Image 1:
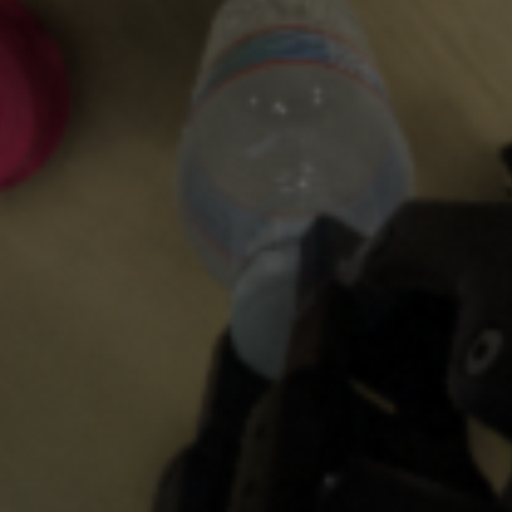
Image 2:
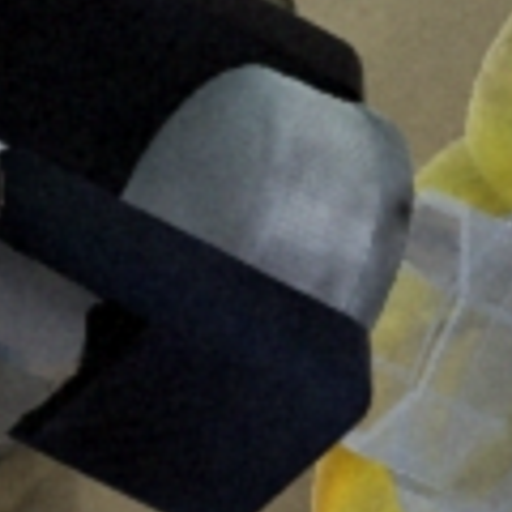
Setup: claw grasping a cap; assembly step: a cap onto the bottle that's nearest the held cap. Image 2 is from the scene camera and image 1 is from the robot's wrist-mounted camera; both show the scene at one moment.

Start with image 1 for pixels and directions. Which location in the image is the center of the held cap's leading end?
[299, 298]

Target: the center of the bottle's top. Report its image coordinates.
[298, 277]

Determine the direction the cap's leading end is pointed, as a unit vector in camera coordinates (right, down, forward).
[0.00, -0.39, 0.92]

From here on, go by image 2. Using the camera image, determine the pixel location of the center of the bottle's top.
[391, 318]

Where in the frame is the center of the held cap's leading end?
[308, 278]

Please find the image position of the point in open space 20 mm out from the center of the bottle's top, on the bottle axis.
[186, 225]

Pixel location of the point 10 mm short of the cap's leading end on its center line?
[208, 229]

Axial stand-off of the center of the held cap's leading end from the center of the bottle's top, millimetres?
7.9 mm

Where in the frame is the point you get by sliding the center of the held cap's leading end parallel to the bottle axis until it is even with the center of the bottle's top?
[389, 314]

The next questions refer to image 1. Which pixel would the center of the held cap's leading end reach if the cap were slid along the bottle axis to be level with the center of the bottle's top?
[298, 279]

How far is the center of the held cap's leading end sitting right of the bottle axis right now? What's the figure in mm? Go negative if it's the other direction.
-0.2

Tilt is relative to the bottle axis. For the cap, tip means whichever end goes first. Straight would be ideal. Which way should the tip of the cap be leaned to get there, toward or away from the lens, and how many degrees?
Toward the lens, 2°

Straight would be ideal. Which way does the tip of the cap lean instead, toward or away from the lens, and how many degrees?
Away from the lens, 2°

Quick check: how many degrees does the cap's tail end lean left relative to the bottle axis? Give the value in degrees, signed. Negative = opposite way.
1

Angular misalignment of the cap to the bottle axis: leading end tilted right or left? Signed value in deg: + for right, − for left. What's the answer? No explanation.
1

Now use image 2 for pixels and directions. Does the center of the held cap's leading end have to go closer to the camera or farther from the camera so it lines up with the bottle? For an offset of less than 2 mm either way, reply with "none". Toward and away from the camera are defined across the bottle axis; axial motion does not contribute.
none
